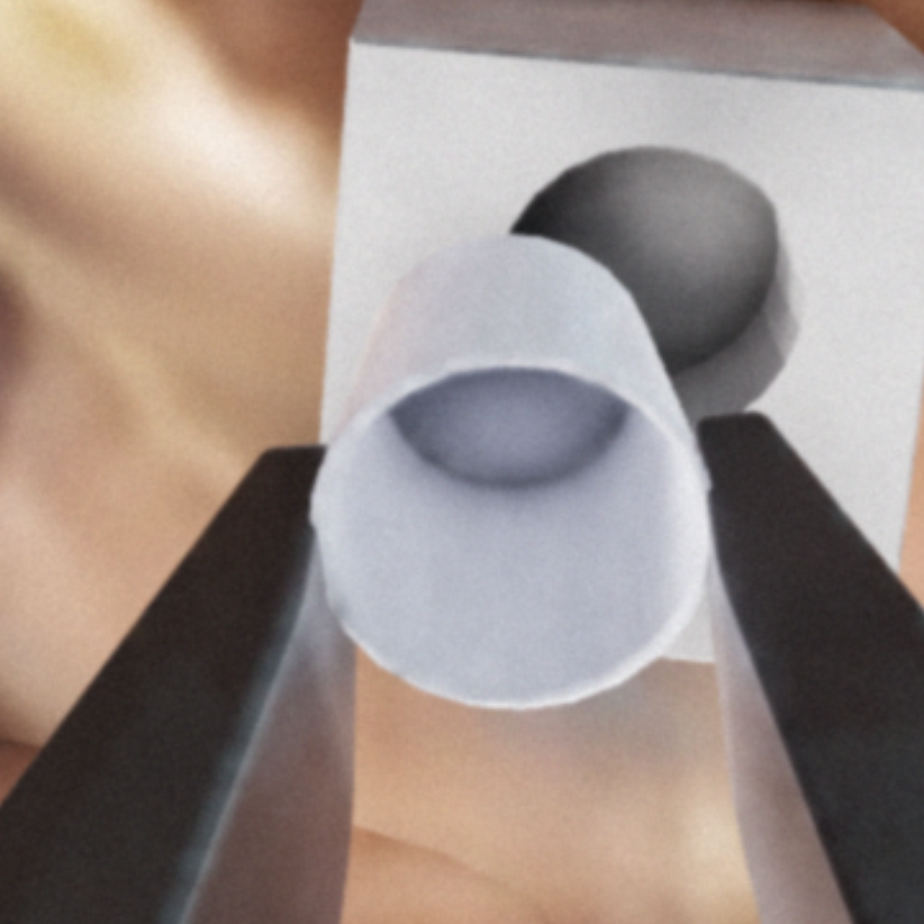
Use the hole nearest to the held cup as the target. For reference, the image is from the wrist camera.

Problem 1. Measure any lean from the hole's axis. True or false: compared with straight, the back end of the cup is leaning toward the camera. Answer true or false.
false
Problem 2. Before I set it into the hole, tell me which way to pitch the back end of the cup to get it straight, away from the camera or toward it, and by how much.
Toward the camera by 7°
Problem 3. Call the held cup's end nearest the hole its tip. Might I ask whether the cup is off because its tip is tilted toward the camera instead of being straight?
Yes
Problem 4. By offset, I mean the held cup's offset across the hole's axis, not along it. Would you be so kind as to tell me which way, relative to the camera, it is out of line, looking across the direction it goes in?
Toward the camera
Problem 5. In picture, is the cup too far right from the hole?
No
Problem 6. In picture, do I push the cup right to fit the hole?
Yes
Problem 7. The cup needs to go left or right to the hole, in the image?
Right
